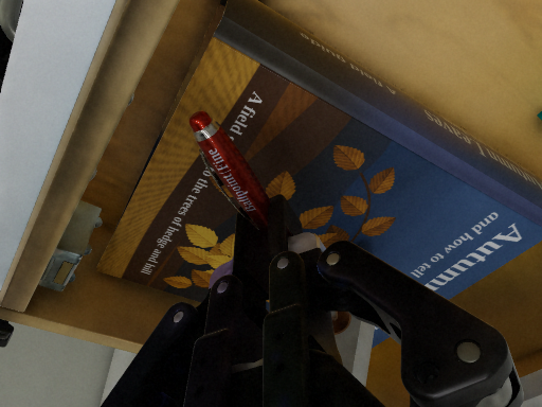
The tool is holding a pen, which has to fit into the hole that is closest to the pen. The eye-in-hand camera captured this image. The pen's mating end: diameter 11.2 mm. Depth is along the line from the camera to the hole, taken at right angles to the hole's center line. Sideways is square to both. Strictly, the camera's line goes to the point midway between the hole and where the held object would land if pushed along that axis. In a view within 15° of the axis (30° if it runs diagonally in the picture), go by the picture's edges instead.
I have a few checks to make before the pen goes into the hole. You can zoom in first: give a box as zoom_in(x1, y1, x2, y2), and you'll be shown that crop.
zoom_in(270, 270, 380, 380)
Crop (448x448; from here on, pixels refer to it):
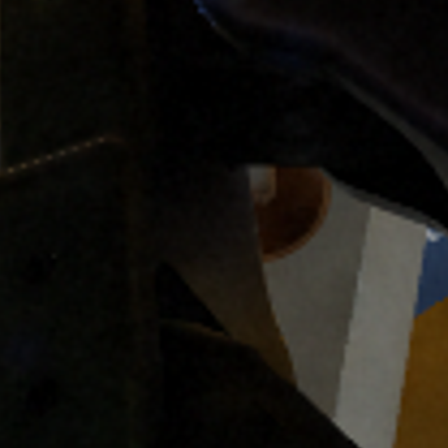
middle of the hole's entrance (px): [263, 196]
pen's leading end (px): [263, 193]
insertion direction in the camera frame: [0.41, 0.66, 0.63]
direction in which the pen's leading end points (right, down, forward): [0.46, 0.70, 0.54]
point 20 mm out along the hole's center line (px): [214, 123]
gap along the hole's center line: 0.0035 m
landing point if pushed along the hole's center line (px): [271, 205]
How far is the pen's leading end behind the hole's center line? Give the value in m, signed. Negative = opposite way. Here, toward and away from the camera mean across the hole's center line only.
-0.0018
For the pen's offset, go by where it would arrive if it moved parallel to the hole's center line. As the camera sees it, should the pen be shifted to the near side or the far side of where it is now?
the far side
